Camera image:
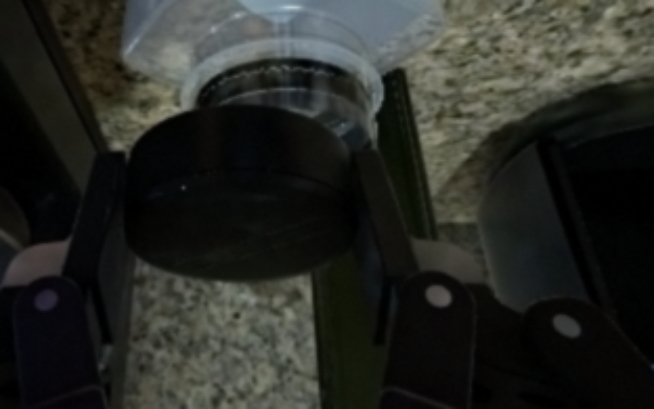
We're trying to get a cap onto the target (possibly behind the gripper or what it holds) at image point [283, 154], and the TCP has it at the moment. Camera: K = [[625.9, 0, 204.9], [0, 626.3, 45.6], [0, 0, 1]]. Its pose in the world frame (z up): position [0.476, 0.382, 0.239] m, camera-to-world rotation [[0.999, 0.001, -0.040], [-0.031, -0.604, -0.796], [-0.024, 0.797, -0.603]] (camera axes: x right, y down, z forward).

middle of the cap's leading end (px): (238, 166)
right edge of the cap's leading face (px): (349, 163)
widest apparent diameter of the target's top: 188 px
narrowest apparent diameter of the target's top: 87 px
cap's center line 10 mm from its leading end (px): (239, 203)
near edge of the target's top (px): (285, 105)
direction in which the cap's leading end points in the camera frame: [0.02, -0.76, 0.65]
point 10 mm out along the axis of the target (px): (285, 190)
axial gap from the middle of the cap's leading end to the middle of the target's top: 6.7 mm
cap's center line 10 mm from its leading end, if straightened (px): (238, 204)
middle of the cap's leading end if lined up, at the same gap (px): (284, 178)
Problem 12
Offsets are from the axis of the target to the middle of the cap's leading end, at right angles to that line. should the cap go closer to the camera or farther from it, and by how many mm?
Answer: farther from the camera, 6.9 mm
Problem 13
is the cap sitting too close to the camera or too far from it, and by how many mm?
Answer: too close to the camera, 6.9 mm
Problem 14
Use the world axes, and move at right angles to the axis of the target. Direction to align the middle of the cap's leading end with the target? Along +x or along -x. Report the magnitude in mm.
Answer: 12.0 mm +x
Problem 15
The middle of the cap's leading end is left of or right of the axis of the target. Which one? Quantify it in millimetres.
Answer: 11.7 mm left
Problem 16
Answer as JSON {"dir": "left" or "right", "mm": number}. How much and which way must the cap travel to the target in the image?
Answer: {"dir": "right", "mm": 11.7}
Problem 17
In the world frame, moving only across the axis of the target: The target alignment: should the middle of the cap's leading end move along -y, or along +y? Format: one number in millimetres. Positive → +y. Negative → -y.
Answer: -6.3
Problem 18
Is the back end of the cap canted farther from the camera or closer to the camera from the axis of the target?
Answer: closer
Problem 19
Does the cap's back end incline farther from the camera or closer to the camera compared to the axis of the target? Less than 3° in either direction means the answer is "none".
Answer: closer
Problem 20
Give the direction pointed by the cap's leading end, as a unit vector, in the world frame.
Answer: [-0.01, -0.06, -1.00]
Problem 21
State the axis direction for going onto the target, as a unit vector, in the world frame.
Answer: [0.00, 0.00, -1.00]
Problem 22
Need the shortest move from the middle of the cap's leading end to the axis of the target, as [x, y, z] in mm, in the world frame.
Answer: [12.0, -6.3, 0.0]
